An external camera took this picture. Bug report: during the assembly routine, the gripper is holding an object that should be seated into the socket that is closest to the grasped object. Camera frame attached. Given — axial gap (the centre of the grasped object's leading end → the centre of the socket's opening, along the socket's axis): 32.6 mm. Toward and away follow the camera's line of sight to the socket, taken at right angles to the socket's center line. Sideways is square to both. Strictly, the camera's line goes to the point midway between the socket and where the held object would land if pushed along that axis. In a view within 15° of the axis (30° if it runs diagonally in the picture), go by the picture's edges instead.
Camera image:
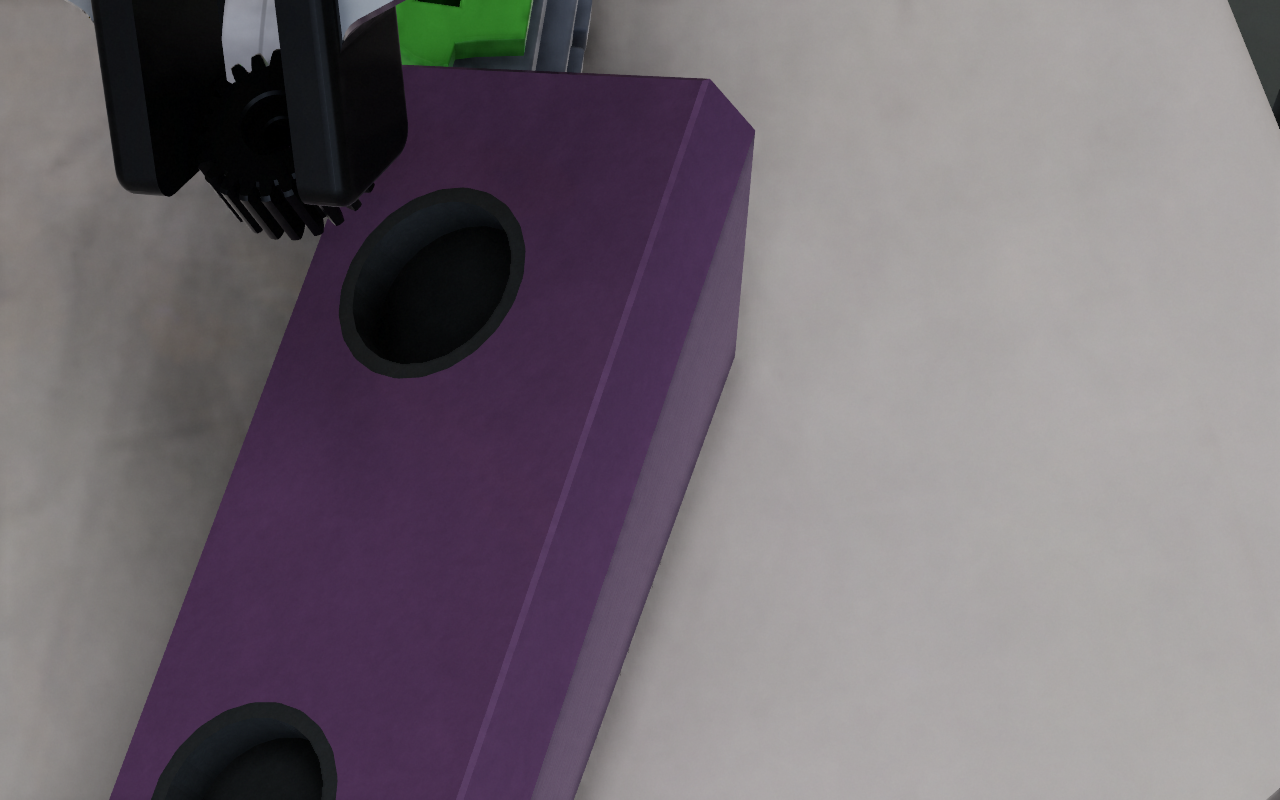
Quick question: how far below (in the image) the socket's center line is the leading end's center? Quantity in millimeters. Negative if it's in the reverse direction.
+0.1
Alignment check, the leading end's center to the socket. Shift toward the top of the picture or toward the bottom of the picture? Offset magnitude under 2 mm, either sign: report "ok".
ok
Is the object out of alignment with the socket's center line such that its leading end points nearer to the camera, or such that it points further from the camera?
Further
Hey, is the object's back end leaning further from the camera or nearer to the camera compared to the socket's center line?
Nearer
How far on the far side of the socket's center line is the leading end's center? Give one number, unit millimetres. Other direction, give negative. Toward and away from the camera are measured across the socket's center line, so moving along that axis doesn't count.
-0.2
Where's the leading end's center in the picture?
(303, 166)
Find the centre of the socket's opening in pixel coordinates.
(431, 282)
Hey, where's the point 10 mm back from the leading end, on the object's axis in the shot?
(276, 129)
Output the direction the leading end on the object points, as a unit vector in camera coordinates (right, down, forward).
[0.26, 0.40, 0.88]
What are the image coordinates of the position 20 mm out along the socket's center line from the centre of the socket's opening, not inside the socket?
(354, 211)
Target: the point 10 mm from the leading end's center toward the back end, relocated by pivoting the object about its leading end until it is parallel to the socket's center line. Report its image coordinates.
(261, 127)
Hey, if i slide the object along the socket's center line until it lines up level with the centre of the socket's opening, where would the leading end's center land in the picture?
(431, 283)
